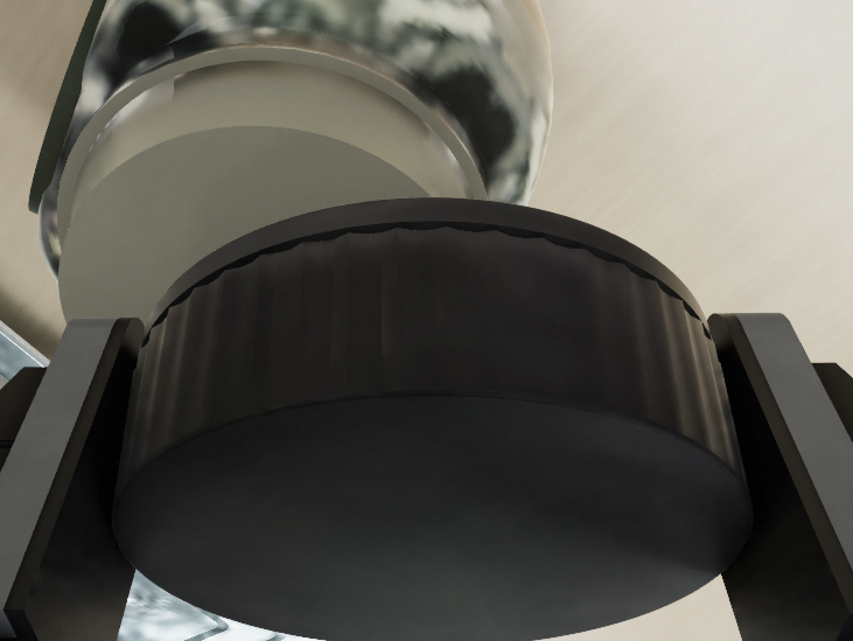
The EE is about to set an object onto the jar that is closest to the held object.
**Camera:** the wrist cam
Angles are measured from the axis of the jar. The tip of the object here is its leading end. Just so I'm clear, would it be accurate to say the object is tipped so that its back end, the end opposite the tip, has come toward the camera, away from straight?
No

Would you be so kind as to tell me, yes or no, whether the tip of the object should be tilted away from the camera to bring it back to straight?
Yes

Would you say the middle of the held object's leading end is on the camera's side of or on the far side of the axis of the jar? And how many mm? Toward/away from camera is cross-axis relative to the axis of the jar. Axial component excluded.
camera's side, 4.9 mm

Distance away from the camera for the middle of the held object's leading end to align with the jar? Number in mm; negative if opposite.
4.9

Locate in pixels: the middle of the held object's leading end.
(422, 388)

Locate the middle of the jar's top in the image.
(269, 311)

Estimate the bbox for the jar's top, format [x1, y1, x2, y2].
[59, 127, 475, 449]

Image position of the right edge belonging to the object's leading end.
(695, 399)

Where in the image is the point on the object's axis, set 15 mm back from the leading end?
(424, 511)

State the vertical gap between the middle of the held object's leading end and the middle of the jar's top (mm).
18.3 mm

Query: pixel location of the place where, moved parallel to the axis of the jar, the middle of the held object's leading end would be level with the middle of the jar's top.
(416, 288)
